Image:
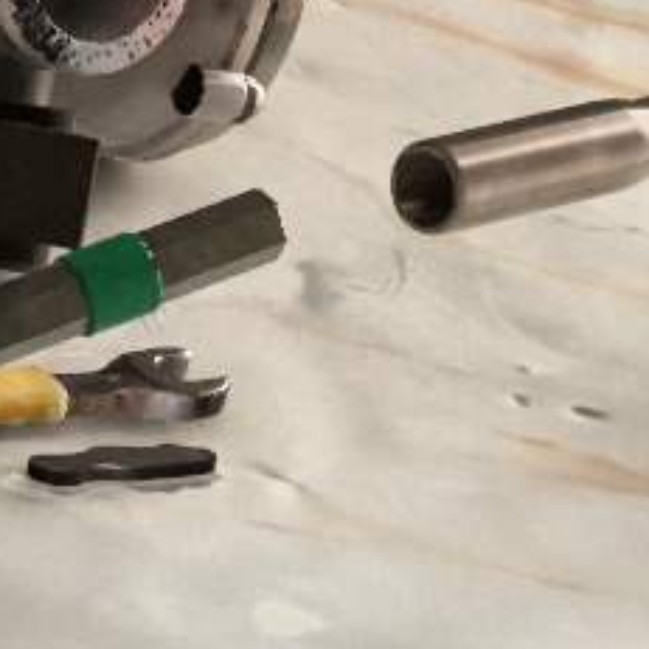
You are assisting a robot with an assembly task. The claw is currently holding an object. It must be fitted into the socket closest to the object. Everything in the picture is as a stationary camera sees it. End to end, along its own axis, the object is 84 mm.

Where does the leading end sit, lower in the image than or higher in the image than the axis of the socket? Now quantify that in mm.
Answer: higher, 0.6 mm
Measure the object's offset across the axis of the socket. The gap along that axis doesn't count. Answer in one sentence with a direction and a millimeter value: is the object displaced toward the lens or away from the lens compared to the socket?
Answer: It is displaced 3.0 mm toward the lens.
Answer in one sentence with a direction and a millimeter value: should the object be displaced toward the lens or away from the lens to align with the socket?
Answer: It should be displaced 3.0 mm away from the lens.
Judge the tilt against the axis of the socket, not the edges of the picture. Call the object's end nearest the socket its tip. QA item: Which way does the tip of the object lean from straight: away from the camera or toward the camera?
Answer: The tip leans 21° toward the camera.
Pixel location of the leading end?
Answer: [272, 221]
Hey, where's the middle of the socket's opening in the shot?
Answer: [424, 189]
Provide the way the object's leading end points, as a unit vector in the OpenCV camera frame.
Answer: [0.84, -0.33, 0.43]
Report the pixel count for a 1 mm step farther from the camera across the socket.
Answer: 5.9
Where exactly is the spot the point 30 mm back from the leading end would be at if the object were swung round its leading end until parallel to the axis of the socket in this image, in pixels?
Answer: [100, 262]
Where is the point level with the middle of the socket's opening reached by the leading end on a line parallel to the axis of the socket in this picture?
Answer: [440, 181]
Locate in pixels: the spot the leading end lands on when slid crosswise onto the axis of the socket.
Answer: [255, 230]
